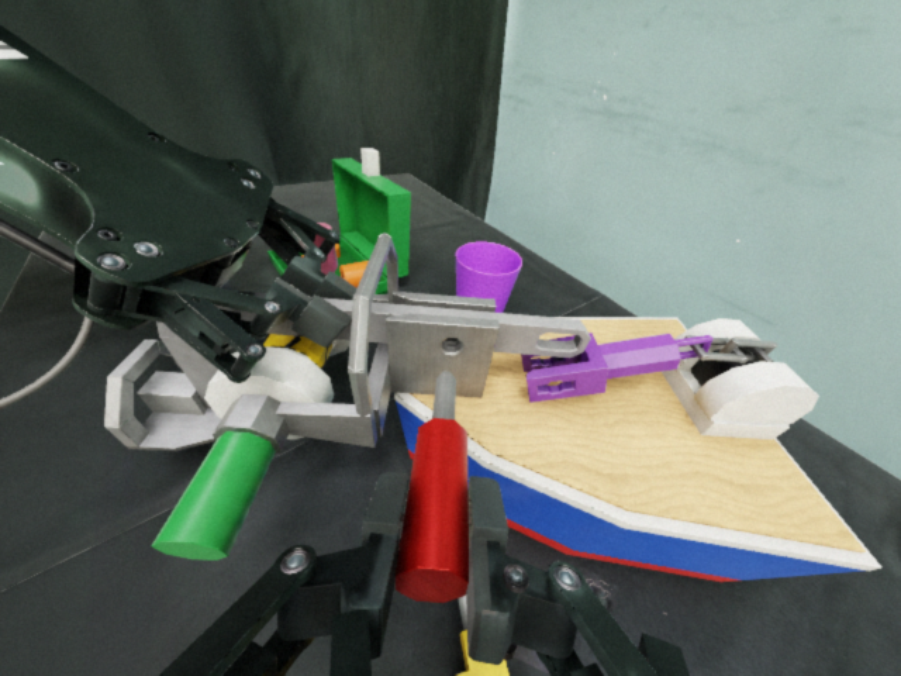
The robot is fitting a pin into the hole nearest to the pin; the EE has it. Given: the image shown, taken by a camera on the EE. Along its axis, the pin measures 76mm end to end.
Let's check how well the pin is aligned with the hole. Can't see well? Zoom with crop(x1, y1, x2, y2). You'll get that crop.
crop(350, 310, 510, 470)
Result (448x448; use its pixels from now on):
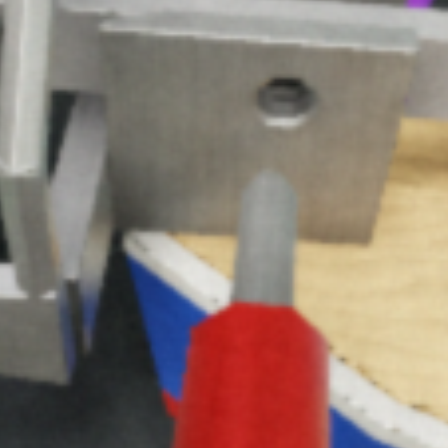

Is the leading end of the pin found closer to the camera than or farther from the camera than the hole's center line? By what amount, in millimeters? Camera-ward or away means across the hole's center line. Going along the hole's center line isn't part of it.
0 mm

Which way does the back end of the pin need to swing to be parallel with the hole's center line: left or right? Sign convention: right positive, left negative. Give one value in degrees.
1

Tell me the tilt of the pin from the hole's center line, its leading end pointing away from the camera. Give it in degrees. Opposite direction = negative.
12

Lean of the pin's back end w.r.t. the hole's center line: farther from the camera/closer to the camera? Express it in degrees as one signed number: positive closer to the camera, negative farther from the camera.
12

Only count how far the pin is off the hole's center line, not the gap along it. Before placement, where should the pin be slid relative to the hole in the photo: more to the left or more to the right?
It should be slid more to the right.

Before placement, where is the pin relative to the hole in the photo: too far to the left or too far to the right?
It's too far to the left.
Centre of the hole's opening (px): (285, 102)
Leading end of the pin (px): (270, 180)
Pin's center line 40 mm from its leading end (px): (254, 396)
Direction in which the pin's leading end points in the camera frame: [0.03, -0.51, 0.86]

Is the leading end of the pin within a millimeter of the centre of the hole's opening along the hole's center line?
No
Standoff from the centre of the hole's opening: 17 mm
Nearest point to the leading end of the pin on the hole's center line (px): (283, 182)
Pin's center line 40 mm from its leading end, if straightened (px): (259, 437)
